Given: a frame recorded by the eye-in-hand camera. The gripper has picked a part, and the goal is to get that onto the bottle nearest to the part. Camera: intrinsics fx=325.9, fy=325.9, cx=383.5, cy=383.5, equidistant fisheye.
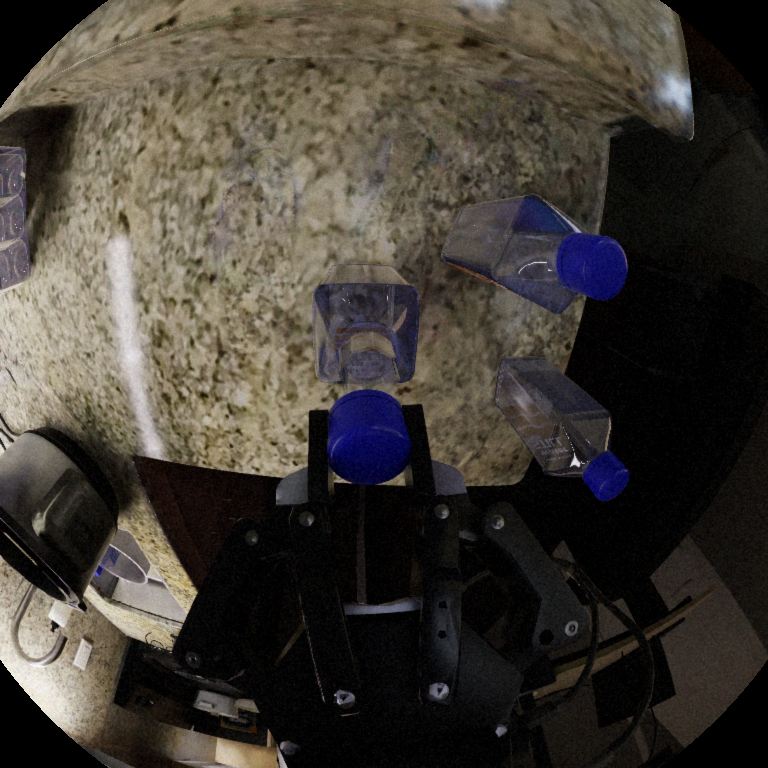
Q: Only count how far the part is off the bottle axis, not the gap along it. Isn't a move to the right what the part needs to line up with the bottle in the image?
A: Yes

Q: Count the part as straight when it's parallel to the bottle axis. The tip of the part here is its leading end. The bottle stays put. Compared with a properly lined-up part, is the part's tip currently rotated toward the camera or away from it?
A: The tip is rotated 5.9° toward the camera.

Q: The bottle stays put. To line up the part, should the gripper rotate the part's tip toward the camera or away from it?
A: Rotate the tip 5.9° away from the camera.

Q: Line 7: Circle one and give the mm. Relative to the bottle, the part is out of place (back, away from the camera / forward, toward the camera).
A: Back, away from the camera, 16 mm

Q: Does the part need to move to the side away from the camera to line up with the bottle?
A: No

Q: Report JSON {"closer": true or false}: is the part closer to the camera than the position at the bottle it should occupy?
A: {"closer": false}
